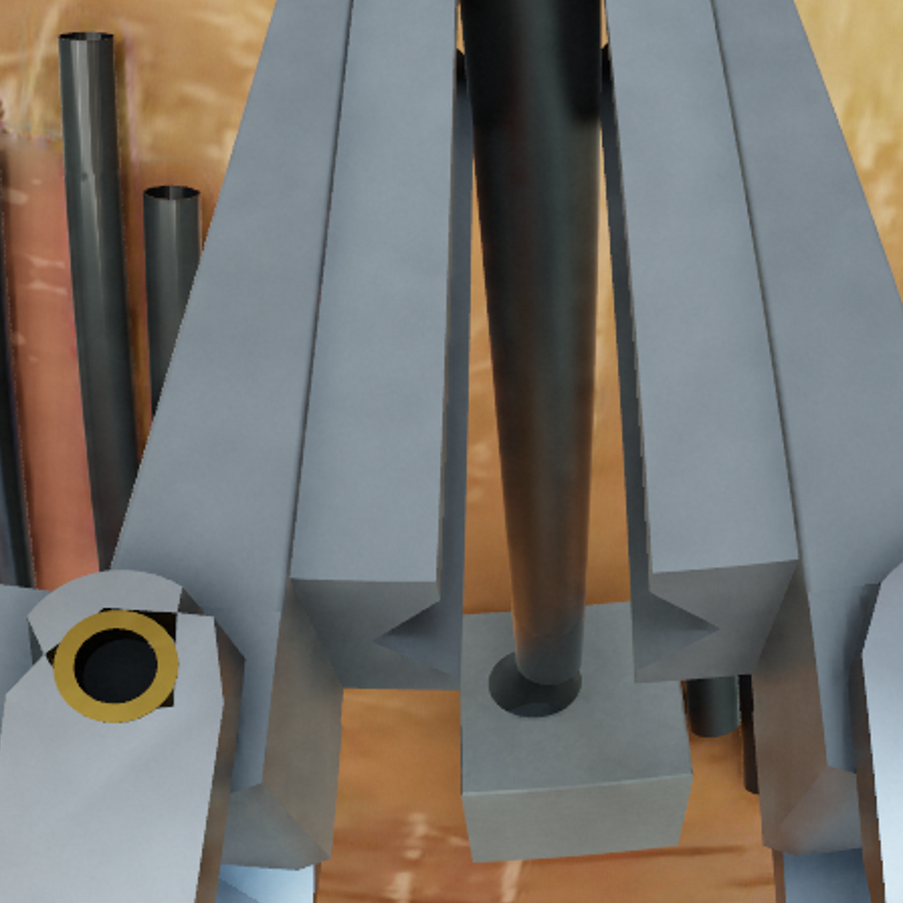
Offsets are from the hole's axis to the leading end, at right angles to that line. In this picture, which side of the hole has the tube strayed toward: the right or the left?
It has strayed toward the right.
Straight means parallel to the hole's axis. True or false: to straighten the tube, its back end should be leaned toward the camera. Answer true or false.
false
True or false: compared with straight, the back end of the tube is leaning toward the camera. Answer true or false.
true
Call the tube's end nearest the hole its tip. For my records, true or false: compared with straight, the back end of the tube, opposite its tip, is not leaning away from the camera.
True
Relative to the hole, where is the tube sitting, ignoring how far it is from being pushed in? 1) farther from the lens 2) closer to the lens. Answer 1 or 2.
2
